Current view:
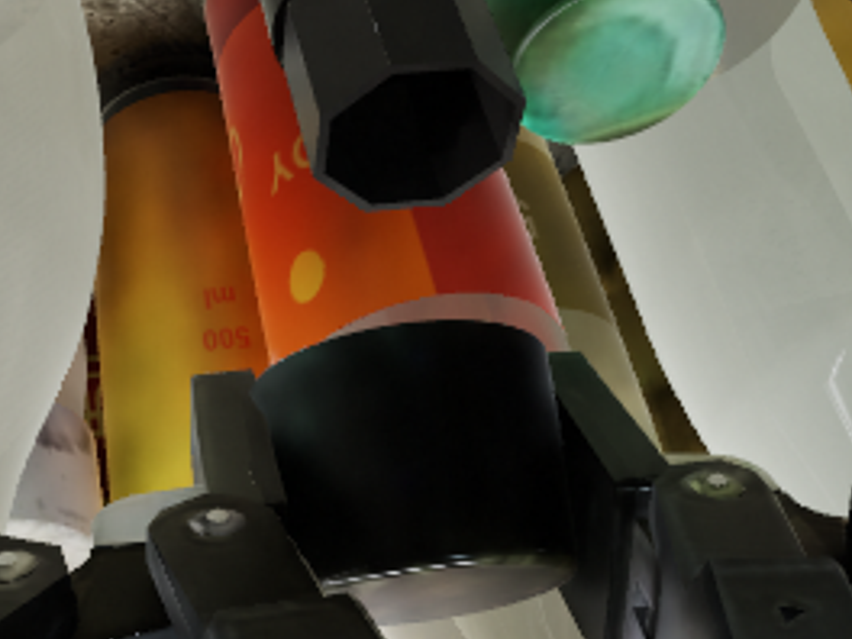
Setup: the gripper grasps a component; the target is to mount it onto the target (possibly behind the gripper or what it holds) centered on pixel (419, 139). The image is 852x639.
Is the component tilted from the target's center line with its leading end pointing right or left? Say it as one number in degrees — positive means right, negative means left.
7

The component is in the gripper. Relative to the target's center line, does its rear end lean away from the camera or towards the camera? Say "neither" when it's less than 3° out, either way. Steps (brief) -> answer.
If it were straight, the component would be seen about 58° from end-on
It's seen about 71° from end-on
Its rear end leans 71 - 58 = 13° away from the camera, so its leading end points towards the camera
=> away
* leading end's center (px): (398,376)
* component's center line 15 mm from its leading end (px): (415,505)
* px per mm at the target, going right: 7.8
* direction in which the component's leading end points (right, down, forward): [-0.06, -0.92, 0.39]
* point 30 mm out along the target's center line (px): (480,330)
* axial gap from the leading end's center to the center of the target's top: 33.6 mm
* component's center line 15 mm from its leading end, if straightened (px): (427,491)
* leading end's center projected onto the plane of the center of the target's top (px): (338,157)
